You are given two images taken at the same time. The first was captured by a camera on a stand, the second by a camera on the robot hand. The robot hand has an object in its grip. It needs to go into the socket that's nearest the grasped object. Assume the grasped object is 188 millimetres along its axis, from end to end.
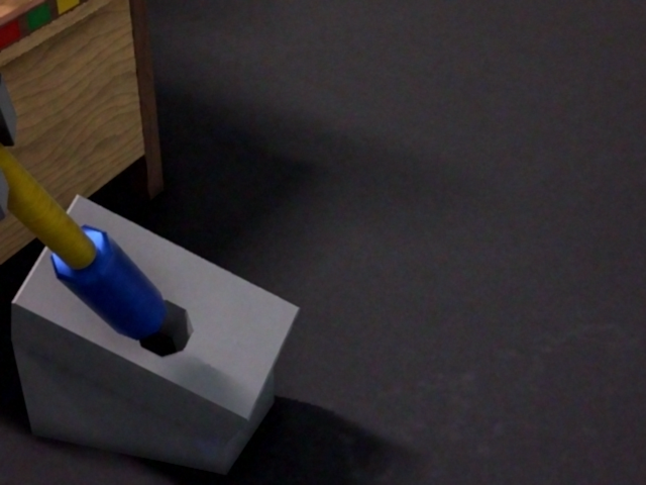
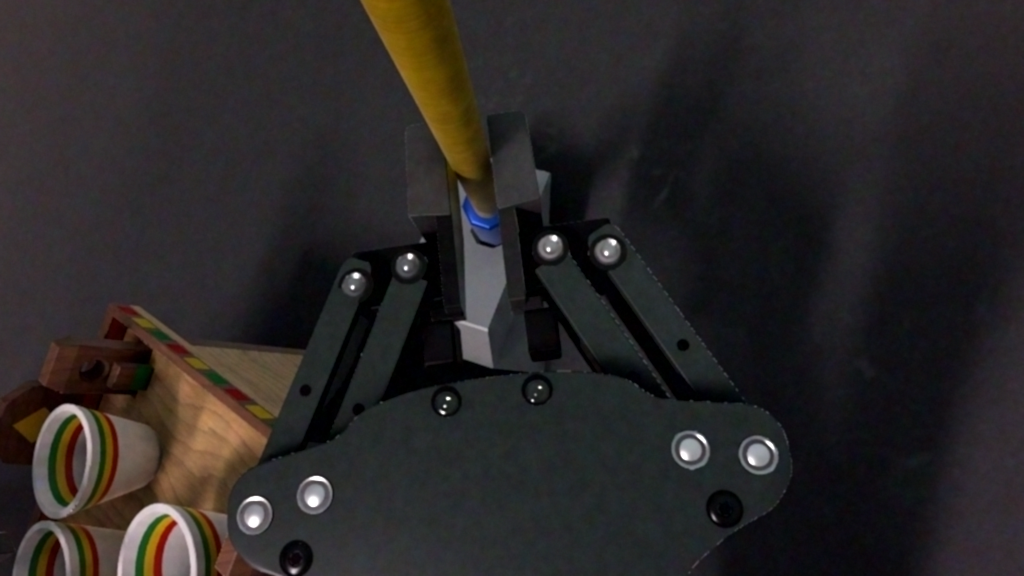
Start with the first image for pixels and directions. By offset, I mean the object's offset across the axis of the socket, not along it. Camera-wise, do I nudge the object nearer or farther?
farther
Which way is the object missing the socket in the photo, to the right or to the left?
It's missing it to the left.
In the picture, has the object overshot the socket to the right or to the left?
It has overshot to the left.
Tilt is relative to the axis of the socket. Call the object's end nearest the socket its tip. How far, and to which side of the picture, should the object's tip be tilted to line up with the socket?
24.6° to the left
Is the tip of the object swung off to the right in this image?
Yes.
